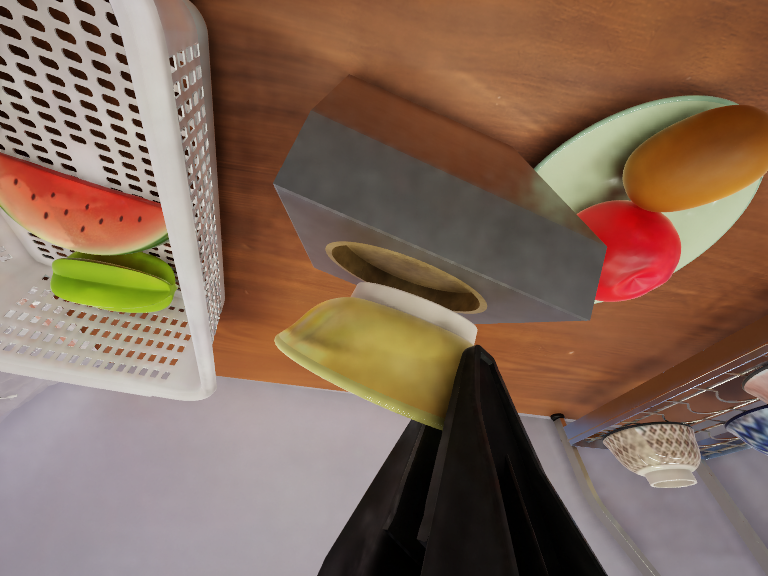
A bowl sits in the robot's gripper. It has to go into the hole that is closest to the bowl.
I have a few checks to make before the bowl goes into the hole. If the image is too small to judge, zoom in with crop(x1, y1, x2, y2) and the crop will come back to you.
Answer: crop(220, 80, 640, 500)
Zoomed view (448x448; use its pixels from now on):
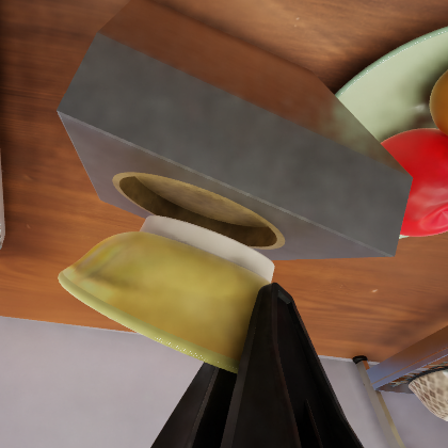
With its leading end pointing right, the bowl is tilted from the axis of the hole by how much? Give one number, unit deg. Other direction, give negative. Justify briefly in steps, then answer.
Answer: Leading end at [208, 242]
30 mm back along its center line: [187, 298]
If it were straight, that would be at [187, 298]
The difference has a component of 0.6 px left
At about 2.03 px/mm, that's 0.6 / 2.03 = 0.3 mm
Its back end leans asin(0.3 / 30) = 1° that way, so its leading end points right
Final answer: +1
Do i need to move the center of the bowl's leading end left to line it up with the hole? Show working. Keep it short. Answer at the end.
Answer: Leading end at [208, 242], hole at [194, 216]
Gap along the axis ≈ 12.2 mm
Pushed straight in, it lands at [216, 221]
Its miss has a component of 21.6 px right
Scale that way ≈ 1.88 px/mm
Offset = 21.6 / 1.88 = 11.5 mm
Final answer: Yes
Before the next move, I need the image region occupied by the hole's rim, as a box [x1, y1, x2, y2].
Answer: [119, 176, 277, 246]
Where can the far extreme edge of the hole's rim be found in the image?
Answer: [191, 230]
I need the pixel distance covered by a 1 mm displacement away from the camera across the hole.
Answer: 0.4
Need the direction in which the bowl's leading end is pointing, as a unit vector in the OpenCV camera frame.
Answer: [0.37, -0.91, 0.18]
